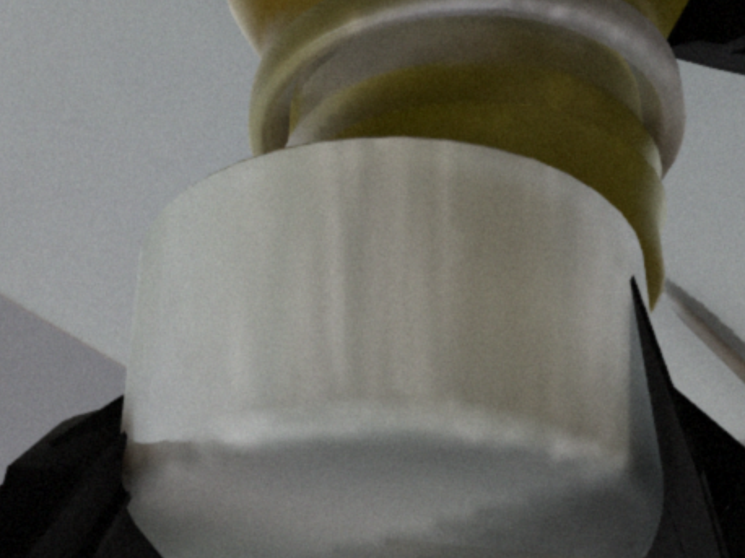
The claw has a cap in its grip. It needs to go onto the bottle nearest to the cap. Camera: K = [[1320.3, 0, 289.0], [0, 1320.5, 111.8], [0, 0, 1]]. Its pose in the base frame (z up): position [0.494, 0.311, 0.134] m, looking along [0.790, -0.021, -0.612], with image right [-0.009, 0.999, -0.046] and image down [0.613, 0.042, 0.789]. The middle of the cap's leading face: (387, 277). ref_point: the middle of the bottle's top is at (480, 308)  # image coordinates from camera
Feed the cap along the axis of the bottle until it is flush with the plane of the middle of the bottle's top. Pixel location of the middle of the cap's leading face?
(387, 250)
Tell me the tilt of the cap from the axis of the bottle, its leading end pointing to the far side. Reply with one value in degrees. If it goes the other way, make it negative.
-1
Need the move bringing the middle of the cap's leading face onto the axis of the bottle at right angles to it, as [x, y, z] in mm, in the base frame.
[6.9, 6.8, 0.0]
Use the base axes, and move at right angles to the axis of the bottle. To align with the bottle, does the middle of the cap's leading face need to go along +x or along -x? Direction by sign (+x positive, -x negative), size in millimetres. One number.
6.9
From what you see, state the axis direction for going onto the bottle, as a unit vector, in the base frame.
[0.00, 0.00, -1.00]
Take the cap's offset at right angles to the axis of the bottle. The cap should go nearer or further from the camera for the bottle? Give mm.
Further, 7.6 mm.
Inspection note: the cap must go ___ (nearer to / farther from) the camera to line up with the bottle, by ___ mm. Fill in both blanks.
Farther from, 7.6 mm
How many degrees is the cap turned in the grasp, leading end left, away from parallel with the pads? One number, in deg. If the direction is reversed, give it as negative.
0
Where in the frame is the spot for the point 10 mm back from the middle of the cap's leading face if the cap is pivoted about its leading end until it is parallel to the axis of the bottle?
(387, 424)
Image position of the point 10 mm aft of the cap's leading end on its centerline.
(388, 426)
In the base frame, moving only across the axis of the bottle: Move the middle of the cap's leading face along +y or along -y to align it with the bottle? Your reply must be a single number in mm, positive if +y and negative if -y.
6.8
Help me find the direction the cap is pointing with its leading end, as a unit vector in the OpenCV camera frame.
[0.04, -0.80, 0.59]
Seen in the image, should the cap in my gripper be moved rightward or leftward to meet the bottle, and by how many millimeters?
Rightward, 6.0 mm
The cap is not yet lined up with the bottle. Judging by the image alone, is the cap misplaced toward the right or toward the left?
Toward the left
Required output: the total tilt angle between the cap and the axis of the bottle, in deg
1
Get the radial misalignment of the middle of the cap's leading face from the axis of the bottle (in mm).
9.6
